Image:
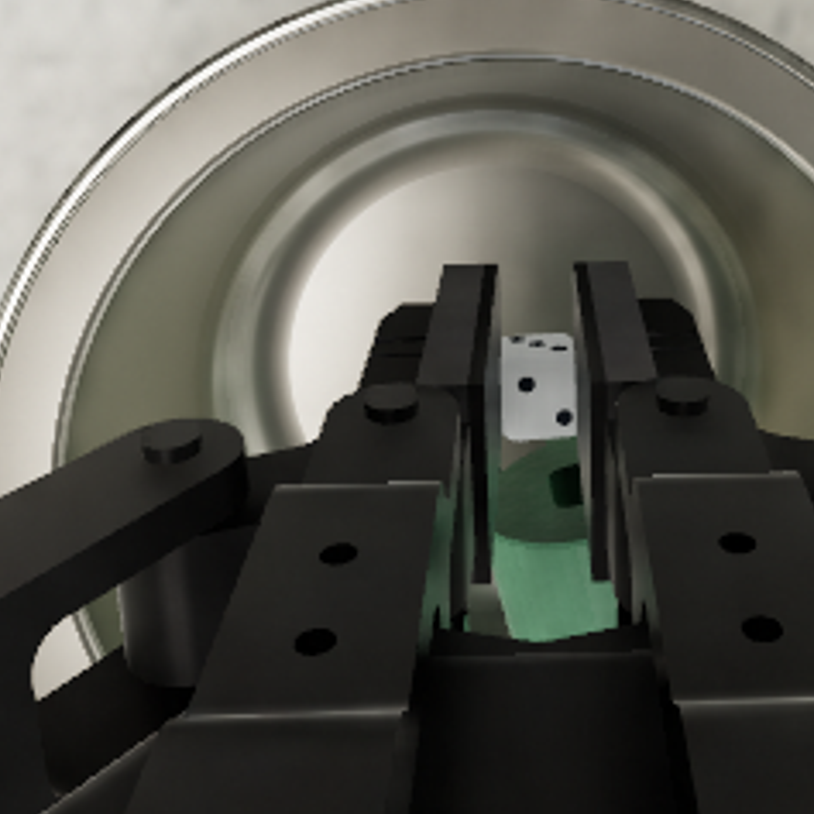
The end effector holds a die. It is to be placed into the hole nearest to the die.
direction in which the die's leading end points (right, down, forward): [0.02, 0.98, 0.18]
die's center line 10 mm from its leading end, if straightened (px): [520, 355]
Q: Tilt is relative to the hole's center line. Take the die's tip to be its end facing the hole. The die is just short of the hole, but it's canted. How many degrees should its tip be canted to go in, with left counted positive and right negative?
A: -13°
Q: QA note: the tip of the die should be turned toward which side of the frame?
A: Right
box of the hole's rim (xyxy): [545, 446, 650, 511]
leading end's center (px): [539, 427]
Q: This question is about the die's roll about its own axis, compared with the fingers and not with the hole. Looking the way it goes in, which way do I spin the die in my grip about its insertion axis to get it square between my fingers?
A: Clockwise
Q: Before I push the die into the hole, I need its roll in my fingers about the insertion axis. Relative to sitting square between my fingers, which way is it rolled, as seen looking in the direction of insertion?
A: Counterclockwise
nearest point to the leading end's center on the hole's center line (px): [579, 412]
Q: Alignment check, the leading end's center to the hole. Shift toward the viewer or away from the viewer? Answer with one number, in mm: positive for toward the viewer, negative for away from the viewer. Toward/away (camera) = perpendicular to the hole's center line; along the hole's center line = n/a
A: -1.3
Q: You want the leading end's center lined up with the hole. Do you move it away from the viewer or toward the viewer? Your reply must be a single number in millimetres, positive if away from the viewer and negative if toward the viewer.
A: +1.3
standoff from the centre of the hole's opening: 9.5 mm
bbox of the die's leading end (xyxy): [492, 408, 589, 447]
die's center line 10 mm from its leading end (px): [537, 353]
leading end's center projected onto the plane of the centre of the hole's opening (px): [557, 493]
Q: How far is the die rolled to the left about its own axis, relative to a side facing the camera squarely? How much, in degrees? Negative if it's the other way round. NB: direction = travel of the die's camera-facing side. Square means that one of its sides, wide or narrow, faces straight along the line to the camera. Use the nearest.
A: -9
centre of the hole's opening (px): [596, 478]
